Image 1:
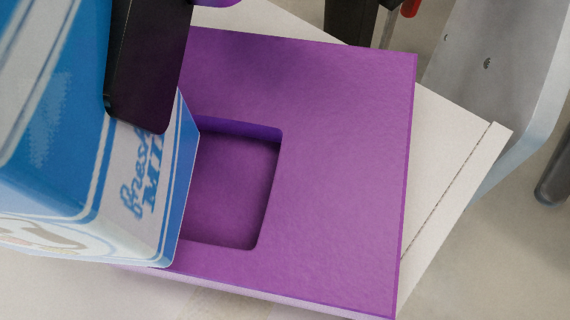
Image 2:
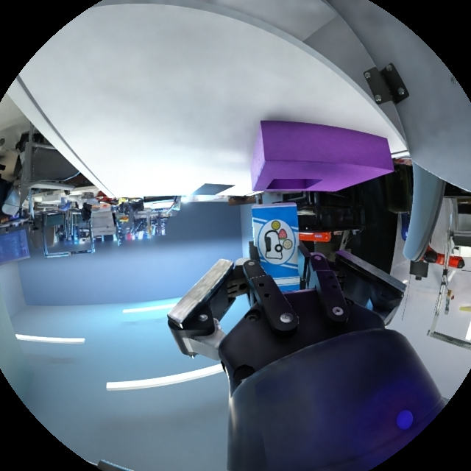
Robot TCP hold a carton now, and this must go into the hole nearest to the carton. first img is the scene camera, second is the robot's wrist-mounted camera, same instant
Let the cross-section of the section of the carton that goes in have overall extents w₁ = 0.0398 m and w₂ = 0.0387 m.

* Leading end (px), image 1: [121, 190]
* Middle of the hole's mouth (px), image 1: [208, 175]
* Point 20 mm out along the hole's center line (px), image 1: [191, 146]
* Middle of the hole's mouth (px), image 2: [292, 184]
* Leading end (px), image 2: [272, 205]
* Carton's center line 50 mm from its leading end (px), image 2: [275, 258]
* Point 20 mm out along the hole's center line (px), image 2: [294, 207]
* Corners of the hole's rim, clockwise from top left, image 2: [273, 178], [324, 179], [306, 189], [265, 189]
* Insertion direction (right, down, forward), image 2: [-0.05, -1.00, -0.05]
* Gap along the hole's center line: 17 mm
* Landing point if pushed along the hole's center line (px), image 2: [271, 188]
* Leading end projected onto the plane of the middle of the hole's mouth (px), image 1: [143, 210]
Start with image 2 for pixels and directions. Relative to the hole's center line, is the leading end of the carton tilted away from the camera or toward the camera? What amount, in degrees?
Toward, 1°
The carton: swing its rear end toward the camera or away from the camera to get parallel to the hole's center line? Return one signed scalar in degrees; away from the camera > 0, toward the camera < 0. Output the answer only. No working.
-1
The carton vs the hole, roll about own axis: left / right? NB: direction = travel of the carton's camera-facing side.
Left
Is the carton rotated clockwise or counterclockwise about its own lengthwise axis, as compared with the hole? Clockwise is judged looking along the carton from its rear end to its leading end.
Counterclockwise
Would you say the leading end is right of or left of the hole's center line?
Left
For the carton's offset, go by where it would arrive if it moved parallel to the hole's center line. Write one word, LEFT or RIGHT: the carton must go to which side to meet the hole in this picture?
RIGHT
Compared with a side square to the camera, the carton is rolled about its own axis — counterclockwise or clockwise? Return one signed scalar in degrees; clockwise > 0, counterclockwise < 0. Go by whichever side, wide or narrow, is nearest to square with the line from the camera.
5
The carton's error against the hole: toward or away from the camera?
Away
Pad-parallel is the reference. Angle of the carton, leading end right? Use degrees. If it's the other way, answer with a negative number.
-1
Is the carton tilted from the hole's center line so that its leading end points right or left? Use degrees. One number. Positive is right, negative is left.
-1
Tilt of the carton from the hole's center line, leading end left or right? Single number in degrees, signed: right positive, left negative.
-1
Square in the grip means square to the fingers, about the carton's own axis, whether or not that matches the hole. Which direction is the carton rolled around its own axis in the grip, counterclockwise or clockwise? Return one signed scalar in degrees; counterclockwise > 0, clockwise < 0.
5
